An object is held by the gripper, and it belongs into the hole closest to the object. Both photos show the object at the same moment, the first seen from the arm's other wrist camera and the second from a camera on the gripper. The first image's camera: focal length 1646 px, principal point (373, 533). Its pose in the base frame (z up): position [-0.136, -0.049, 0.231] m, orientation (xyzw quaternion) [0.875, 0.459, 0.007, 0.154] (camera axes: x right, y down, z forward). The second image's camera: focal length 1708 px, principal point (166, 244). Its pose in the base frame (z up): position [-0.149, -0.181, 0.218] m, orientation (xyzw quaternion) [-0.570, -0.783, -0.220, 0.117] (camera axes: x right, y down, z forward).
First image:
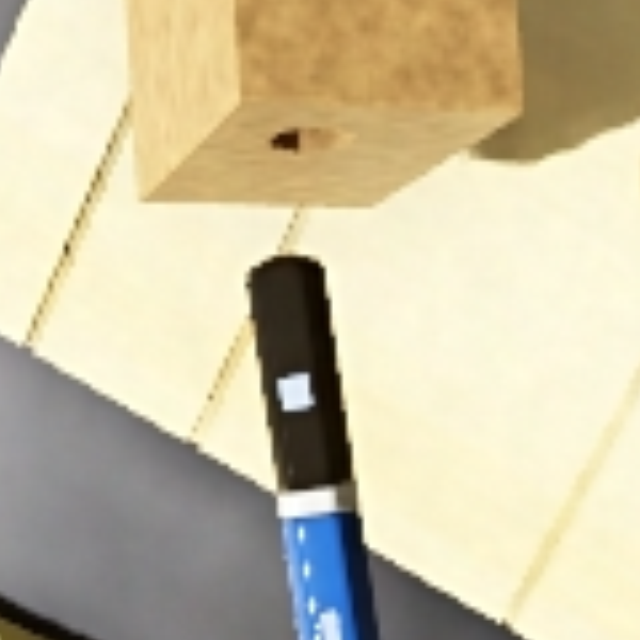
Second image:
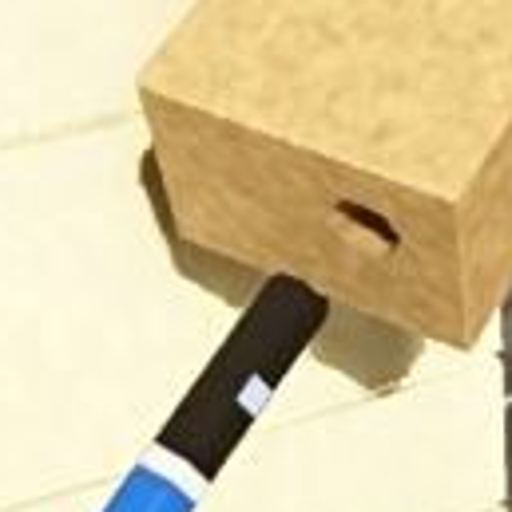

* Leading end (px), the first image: (282, 255)
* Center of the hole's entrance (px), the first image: (311, 140)
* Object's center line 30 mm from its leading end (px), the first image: (327, 556)
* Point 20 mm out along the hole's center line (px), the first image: (324, 340)
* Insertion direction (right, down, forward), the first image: [-0.06, -1.00, 0.03]
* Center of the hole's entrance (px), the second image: (363, 228)
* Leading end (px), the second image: (304, 286)
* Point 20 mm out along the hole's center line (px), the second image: (268, 368)
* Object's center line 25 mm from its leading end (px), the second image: (167, 482)
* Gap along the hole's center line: 11.6 mm
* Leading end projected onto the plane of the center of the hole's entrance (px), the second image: (359, 206)
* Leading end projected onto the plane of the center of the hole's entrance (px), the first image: (274, 139)
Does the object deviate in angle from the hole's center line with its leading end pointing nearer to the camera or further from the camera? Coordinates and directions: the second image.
Nearer
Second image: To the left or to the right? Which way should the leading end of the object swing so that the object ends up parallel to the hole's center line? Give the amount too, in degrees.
0°
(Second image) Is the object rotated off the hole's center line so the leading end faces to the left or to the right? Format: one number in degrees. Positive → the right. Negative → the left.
0
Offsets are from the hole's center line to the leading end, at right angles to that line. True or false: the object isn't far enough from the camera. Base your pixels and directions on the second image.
True
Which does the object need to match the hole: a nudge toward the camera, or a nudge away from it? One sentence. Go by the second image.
It needs a nudge away from the camera.
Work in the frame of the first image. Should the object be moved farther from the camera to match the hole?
Yes
